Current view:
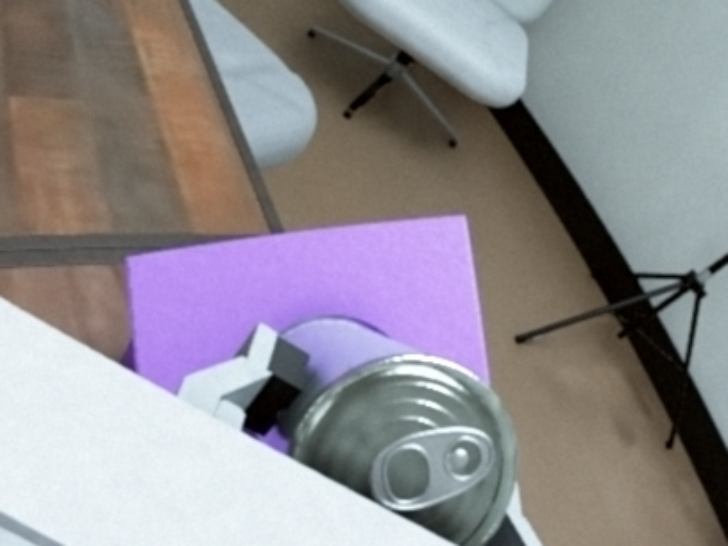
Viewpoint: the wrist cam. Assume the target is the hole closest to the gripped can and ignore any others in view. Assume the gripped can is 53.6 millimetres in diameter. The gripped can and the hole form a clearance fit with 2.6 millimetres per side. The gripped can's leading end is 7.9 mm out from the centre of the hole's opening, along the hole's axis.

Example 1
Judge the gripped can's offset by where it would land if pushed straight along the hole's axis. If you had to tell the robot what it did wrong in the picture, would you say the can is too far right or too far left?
I'd say it's too far left.
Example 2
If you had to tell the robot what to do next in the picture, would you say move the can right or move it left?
I'd say move it right.
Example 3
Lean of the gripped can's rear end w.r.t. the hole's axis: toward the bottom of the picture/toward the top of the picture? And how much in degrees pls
Down, 13 degrees
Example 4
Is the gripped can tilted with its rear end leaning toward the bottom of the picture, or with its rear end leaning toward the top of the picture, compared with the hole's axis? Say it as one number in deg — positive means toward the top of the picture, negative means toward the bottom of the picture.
-13
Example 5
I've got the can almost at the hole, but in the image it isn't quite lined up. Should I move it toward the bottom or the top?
bottom
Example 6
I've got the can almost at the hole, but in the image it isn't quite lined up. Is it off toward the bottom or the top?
top
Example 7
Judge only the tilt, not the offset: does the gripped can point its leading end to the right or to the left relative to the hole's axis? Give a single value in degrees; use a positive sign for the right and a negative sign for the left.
-11
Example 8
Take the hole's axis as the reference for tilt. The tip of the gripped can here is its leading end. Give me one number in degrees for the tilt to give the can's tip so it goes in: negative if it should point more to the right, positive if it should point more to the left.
-11°
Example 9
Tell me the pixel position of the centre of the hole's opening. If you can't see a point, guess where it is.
(332, 399)
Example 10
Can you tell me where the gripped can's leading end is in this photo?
(325, 395)
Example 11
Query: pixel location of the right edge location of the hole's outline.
(417, 399)
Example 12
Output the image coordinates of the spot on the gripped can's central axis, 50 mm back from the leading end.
(362, 433)
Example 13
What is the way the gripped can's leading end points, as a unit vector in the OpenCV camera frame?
[-0.26, -0.25, 0.93]
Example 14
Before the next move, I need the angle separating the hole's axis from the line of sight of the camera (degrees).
2 degrees
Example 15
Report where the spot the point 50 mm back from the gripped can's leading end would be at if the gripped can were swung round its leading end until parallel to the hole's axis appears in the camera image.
(327, 389)
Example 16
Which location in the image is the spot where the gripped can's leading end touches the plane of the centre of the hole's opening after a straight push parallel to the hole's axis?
(325, 396)
